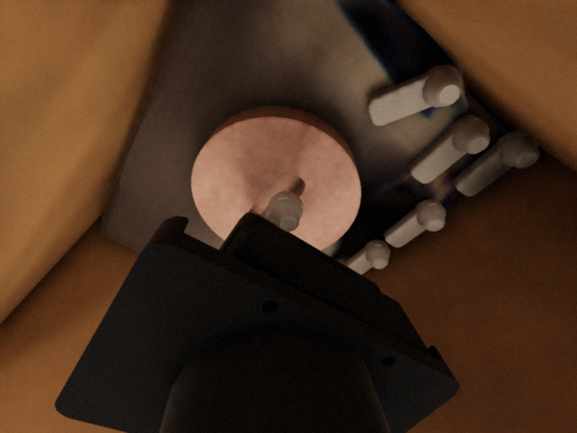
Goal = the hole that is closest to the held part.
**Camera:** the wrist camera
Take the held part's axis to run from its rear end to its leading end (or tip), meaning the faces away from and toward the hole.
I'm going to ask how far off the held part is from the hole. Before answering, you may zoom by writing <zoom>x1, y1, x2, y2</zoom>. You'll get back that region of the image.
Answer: <zoom>190, 120, 330, 260</zoom>
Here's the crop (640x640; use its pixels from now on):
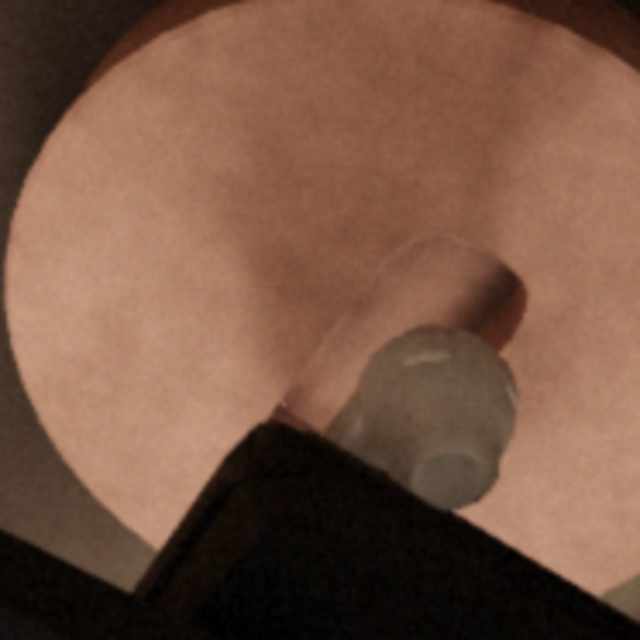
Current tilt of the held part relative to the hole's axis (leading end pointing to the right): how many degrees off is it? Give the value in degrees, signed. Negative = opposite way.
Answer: -10.1
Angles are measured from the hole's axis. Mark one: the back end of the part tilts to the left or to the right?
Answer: right
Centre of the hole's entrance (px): x=389, y=369
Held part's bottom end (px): x=373, y=455
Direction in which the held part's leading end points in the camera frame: [-0.11, -0.64, 0.76]
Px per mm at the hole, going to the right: 7.0
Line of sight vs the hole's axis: 36.4°
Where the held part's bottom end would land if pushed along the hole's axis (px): x=388, y=369
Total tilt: 10.1°
